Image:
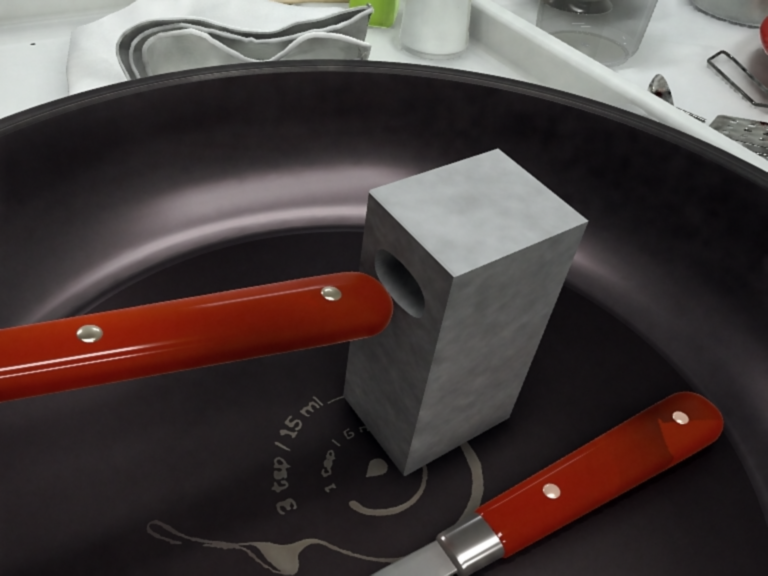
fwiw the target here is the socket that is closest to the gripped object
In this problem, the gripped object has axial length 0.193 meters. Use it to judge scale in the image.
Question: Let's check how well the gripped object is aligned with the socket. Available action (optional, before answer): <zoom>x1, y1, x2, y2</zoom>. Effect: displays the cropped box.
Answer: <zoom>90, 130, 510, 550</zoom>
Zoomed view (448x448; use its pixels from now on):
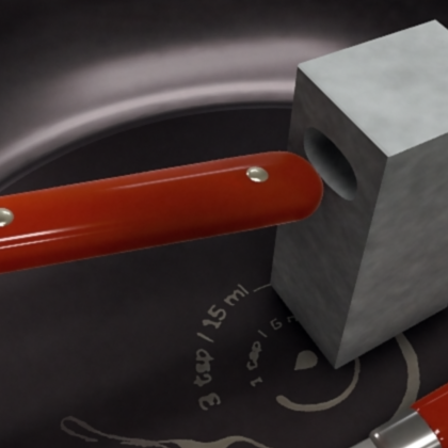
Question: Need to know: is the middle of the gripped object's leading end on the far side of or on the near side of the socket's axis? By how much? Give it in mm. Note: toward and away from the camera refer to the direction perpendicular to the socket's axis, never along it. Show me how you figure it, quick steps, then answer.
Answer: Leading end at [317, 179], socket at [329, 163]
Gap along the axis ≈ 2.6 mm
Pushed straight in, it lands at [327, 175]
Its miss has a component of 6.7 px to the far side
Scale that way ≈ 2.2 px/mm
Offset = 6.7 / 2.2 = 3.0 mm
So: 3.0 mm to the far side
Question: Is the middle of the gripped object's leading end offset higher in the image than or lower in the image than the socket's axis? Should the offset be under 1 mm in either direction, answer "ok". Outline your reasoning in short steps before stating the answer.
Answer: Leading end at [317, 179], socket at [329, 163]
Gap along the axis ≈ 2.6 mm
Pushed straight in, it lands at [327, 175]
Its miss has a component of 10.6 px toward the bottom of the picture
Scale that way ≈ 4.52 px/mm
Offset = 10.6 / 4.52 = 2.3 mm
So: Lower
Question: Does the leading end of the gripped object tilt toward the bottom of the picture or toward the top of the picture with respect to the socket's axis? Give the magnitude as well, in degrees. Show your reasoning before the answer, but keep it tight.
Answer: Leading end at [317, 179]
50 mm back along its center line: [92, 223]
If it were straight, that would be at [103, 267]
The difference has a component of 45.7 px toward the top of the picture
At about 5.25 px/mm, that's 45.7 / 5.25 = 8.7 mm
Its rear end leans asin(8.7 / 50) = 10° that way, so its leading end points toward the bottom of the picture
So: 10° down
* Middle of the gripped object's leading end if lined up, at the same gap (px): [319, 167]
